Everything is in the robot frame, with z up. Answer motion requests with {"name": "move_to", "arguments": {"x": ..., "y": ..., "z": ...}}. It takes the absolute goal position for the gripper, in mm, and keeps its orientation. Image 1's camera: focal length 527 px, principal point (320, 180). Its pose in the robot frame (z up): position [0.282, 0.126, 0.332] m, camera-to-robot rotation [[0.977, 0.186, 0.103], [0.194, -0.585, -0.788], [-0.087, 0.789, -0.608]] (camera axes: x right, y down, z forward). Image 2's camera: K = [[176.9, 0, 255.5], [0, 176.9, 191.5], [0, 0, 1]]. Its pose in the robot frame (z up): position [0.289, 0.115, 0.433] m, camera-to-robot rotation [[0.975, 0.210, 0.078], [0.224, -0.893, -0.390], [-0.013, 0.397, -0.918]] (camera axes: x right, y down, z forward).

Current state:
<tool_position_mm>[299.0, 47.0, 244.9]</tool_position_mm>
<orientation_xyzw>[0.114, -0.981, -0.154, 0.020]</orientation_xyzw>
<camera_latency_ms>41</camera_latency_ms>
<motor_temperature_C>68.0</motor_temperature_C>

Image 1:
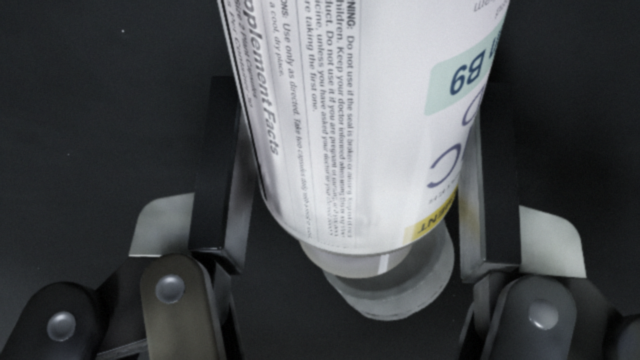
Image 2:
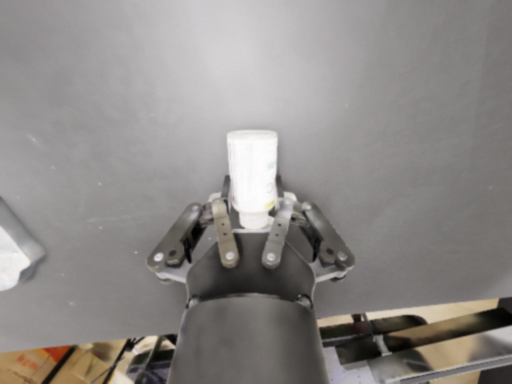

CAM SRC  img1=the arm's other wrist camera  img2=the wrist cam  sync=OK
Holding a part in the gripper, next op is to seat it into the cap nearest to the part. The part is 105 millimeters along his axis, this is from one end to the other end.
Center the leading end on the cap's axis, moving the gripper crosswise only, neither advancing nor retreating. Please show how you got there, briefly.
Now at [299.0, 47.0, 244.9]
Move by [3.7, 2.5, 0.4]
x: 299.0 + 3.7 = 302.7
y: 47.0 + 2.5 = 49.5
z: 244.9 + 0.4 = 245.3
Answer: {"name": "move_to", "arguments": {"x": 302.7, "y": 49.5, "z": 245.3}}

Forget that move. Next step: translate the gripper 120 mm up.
{"name": "move_to", "arguments": {"x": 299.0, "y": 47.0, "z": 364.9}}
